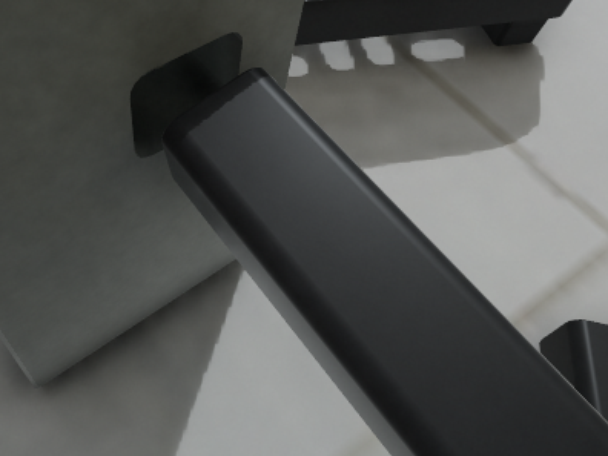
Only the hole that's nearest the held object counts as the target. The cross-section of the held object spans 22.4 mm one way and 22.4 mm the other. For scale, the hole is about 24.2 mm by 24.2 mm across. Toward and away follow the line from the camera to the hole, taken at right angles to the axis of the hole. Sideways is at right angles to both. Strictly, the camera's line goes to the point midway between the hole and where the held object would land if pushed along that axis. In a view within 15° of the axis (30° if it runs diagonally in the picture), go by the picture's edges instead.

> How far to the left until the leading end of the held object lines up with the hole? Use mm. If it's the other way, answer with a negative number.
0.5

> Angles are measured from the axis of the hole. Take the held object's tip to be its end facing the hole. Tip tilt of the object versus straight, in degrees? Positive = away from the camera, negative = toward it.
-4°

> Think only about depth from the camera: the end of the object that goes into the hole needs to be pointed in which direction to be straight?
Away from the camera

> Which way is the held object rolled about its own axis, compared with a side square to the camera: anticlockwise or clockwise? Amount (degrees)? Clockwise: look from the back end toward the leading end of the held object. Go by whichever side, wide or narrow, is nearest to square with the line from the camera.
16° clockwise

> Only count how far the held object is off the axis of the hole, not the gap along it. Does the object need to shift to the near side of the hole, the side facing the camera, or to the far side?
near

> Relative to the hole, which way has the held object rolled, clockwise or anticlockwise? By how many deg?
11° anticlockwise
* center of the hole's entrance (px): [187, 98]
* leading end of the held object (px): [214, 124]
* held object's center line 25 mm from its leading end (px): [304, 227]
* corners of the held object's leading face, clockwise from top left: [156, 129], [263, 57], [261, 120], [172, 182]
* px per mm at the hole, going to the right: 5.4
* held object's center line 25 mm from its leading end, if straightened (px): [304, 223]
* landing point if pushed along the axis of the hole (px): [193, 100]
